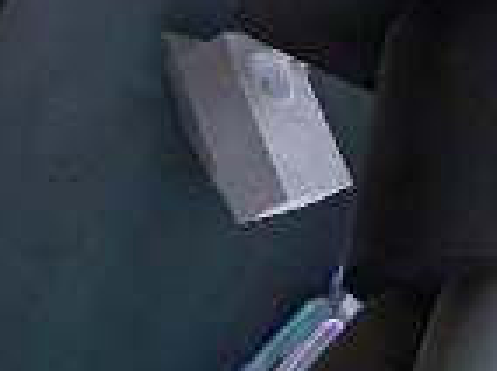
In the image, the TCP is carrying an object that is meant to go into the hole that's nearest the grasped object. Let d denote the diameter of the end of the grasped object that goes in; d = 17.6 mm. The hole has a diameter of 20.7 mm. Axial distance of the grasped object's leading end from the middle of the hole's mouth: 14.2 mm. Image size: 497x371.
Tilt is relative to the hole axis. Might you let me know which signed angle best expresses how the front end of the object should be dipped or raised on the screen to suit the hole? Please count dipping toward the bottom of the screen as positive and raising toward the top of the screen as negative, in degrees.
-12°
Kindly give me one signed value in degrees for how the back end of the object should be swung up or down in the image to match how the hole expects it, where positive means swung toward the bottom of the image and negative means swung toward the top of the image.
+12°
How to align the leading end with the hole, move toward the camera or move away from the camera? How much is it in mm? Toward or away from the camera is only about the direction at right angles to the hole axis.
Hard to tell from this view: probably between 3 mm toward and 7 mm away. I'd look again from closer, or from another side.
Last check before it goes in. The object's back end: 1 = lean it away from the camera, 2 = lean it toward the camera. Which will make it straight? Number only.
1
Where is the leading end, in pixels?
[299, 62]
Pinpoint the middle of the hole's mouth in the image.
[272, 75]
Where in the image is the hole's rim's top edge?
[258, 52]
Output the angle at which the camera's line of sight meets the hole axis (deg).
56 degrees
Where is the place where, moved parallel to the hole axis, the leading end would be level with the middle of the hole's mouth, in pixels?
[272, 77]
